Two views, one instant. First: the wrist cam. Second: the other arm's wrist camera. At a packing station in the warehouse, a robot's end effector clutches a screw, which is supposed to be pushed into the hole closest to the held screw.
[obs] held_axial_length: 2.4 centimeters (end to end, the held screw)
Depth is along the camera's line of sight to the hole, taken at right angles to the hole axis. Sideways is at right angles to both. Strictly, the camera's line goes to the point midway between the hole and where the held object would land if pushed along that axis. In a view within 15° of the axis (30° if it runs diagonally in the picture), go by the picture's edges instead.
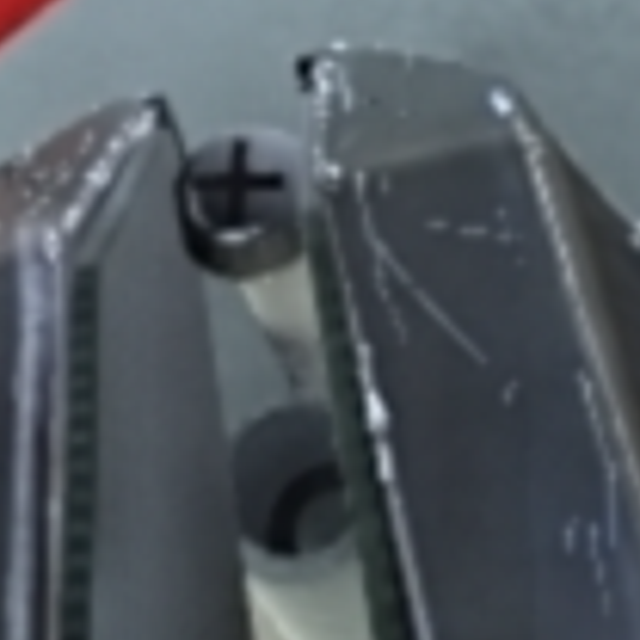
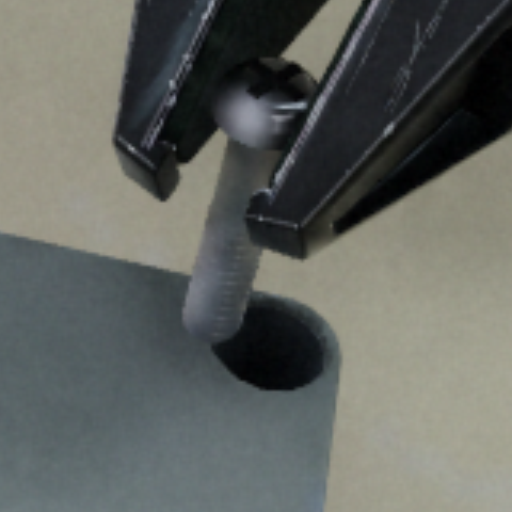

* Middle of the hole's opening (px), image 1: [293, 477]
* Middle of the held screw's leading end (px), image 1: [334, 380]
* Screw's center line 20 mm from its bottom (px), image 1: [256, 219]
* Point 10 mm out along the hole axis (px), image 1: [242, 411]
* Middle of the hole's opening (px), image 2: [269, 343]
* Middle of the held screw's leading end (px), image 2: [209, 326]
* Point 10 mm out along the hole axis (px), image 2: [305, 254]
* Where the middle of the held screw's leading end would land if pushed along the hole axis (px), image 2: [201, 347]
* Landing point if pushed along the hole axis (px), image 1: [345, 396]

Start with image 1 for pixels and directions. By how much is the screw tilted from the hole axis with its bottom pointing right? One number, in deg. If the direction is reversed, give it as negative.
-4

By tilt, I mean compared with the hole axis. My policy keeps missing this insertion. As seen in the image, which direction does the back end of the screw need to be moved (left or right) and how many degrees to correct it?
Left, 4 degrees

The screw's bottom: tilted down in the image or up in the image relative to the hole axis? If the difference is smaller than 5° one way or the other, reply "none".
none

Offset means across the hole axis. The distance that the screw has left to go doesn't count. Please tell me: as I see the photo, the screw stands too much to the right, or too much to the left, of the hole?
Too much to the right

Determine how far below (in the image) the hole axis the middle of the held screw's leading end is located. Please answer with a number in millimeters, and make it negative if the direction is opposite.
-4

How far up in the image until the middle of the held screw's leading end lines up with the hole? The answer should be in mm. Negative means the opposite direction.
-4

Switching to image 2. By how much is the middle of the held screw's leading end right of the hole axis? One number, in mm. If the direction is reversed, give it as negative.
-4
